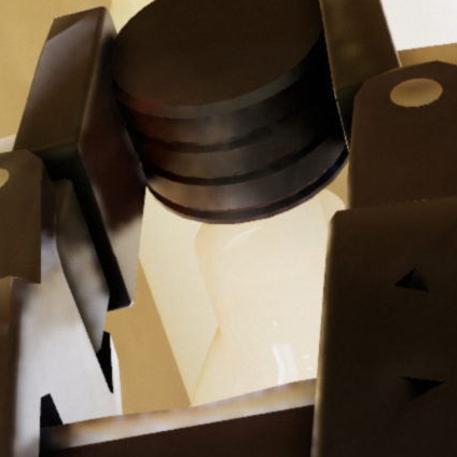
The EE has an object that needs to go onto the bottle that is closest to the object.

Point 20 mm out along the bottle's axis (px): x=239, y=122
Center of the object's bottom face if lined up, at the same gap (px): x=232, y=95
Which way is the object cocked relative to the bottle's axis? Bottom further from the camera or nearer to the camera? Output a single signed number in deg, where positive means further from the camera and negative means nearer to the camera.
10
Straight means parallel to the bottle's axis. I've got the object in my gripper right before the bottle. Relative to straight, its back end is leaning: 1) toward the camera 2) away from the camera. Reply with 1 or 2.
1
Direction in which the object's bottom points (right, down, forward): [0.24, 0.78, 0.58]
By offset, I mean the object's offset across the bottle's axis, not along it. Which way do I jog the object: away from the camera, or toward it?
away
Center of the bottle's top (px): x=270, y=229
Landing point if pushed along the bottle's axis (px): x=288, y=287
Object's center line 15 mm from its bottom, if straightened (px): x=220, y=48
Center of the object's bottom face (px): x=248, y=145
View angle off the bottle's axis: 55°
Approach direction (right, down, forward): [0.25, 0.87, 0.43]
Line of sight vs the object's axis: 50°
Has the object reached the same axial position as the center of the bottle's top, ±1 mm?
No
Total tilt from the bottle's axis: 10°
